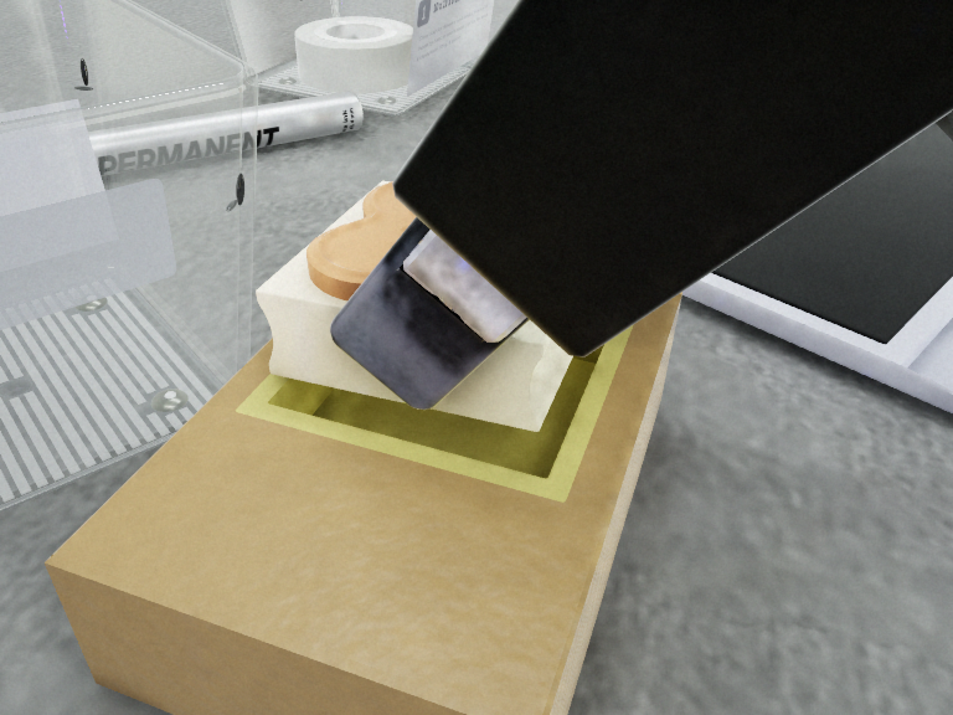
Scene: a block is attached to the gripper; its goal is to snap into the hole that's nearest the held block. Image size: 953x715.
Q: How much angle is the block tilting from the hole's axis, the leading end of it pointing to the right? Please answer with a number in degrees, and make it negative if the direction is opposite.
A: 2
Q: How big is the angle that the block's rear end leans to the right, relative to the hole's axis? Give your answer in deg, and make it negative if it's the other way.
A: -2
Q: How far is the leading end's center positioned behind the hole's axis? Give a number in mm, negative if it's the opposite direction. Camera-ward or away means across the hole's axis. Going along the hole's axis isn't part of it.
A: 6.6
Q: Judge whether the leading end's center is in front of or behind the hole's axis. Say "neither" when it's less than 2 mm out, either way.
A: behind
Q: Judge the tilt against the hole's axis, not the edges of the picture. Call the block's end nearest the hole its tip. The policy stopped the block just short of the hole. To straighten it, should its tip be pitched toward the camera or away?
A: Its tip should be pitched away from the camera.
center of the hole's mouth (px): [456, 355]
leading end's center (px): [450, 328]
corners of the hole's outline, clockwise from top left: [391, 267], [616, 314], [547, 479], [266, 403]
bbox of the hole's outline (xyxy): [266, 267, 616, 479]
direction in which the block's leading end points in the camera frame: [0.00, 0.83, 0.56]
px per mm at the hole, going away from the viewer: 3.0
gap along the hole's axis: 1.9 mm
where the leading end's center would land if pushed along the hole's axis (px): [450, 336]
